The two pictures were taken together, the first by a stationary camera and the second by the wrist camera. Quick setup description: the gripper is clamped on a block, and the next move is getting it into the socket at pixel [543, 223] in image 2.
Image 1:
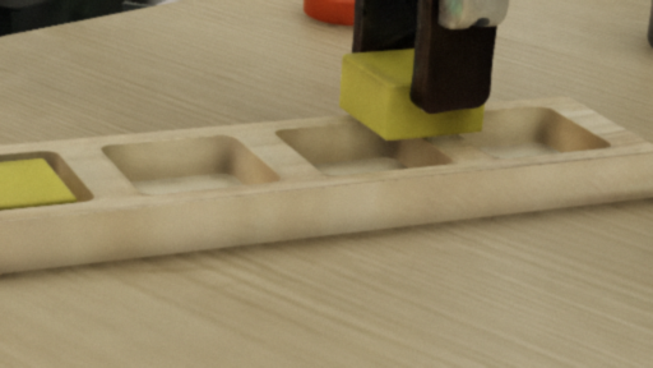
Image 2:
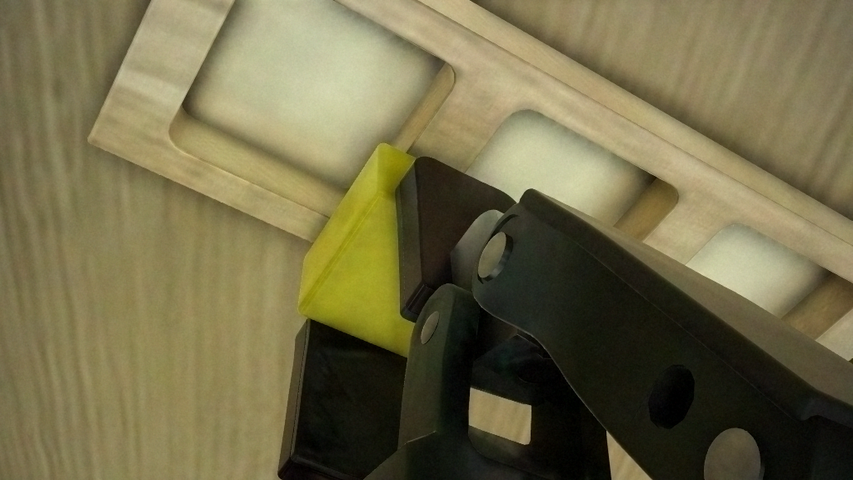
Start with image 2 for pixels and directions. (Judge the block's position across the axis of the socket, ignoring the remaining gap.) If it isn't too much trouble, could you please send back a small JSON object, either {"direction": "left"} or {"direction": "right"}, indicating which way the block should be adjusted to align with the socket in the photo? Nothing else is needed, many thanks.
{"direction": "right"}
